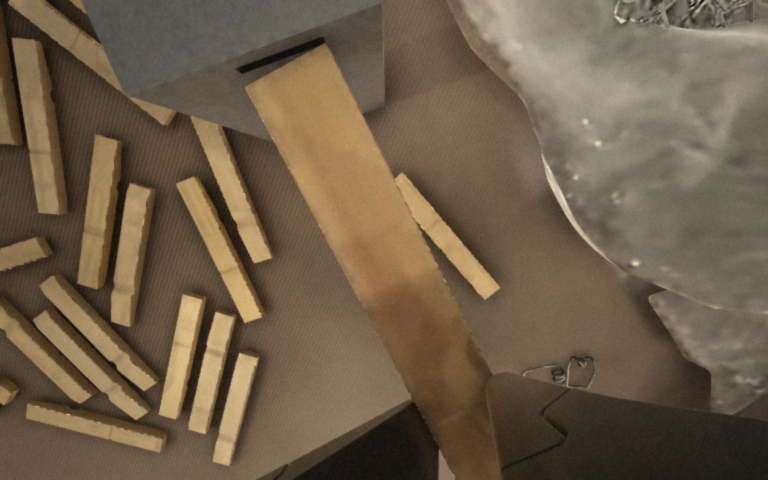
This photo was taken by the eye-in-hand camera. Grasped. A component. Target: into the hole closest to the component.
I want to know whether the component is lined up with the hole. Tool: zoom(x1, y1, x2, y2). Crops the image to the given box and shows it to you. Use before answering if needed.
zoom(80, 0, 520, 440)
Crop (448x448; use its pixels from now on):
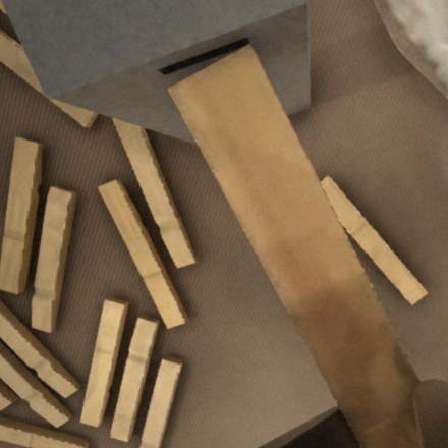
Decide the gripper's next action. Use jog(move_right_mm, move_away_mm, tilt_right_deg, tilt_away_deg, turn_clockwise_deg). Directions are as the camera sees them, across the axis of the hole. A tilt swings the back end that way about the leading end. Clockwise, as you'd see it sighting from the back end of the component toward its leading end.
jog(-0.3, 1.7, -9, 6, -3)
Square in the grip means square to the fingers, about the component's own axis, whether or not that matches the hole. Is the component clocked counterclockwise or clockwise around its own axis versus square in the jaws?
Clockwise
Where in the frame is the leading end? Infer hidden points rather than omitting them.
(210, 68)
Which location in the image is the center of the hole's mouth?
(204, 56)
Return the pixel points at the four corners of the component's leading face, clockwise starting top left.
(167, 88), (251, 42), (253, 49), (172, 93)
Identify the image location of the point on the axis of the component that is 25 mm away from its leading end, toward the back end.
(268, 180)
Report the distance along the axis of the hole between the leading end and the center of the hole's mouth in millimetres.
3.1 mm
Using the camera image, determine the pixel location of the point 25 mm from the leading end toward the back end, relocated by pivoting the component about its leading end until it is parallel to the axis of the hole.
(252, 188)
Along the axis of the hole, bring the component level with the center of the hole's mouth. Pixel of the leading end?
(205, 52)
